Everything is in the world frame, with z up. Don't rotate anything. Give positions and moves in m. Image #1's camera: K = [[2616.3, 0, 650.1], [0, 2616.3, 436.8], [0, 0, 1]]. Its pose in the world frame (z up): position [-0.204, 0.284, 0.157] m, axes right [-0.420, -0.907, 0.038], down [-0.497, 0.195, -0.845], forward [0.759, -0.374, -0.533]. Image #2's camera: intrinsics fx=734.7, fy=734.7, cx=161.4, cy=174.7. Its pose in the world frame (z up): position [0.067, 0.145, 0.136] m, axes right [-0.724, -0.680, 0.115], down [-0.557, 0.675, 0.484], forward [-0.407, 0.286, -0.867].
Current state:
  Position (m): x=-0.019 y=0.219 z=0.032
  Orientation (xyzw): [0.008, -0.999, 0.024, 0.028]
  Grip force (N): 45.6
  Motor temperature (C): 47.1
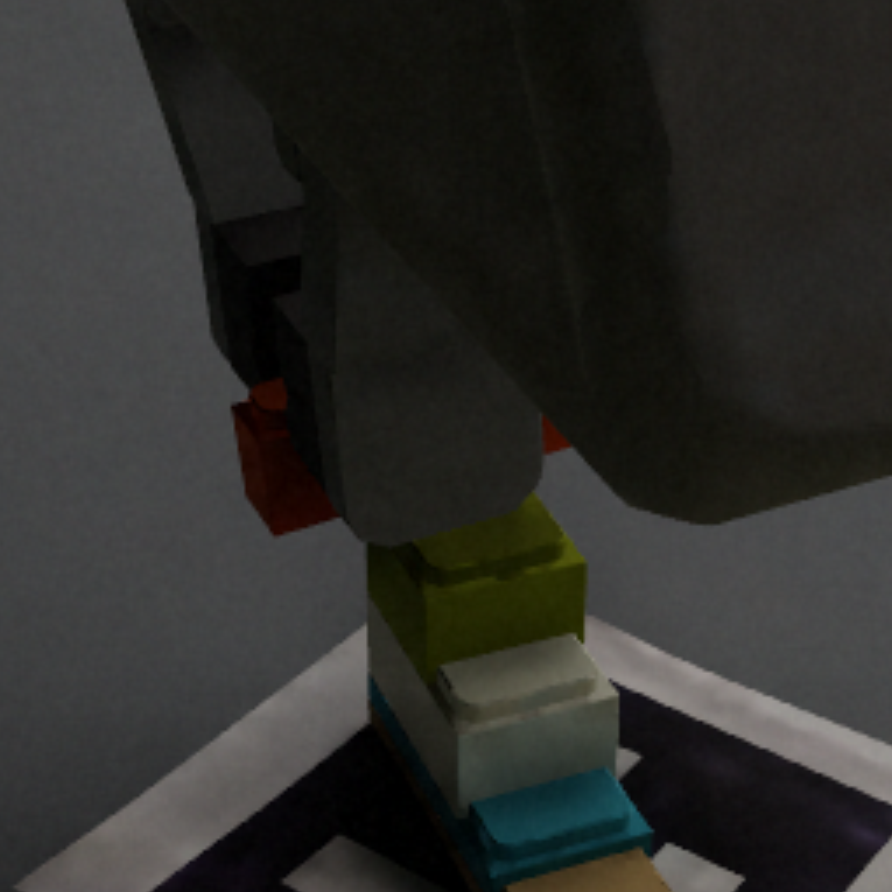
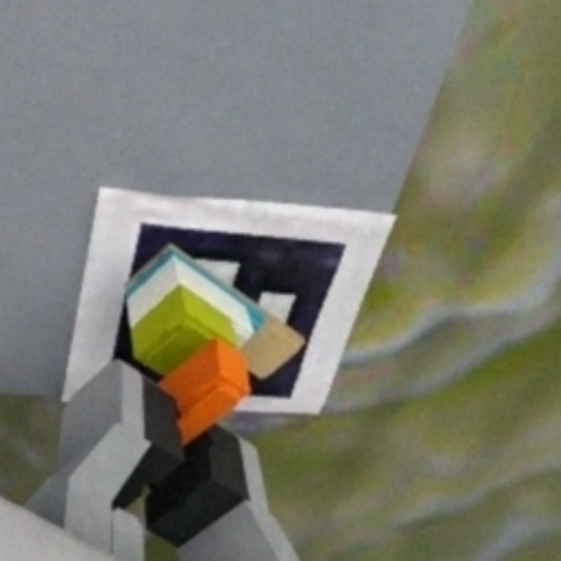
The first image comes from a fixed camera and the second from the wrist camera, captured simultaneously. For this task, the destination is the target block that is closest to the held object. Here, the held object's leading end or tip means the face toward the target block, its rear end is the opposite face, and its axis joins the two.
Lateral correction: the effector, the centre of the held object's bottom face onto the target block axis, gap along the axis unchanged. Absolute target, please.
x=-0.020 y=0.215 z=0.032
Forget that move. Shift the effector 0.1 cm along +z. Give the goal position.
x=-0.019 y=0.219 z=0.033
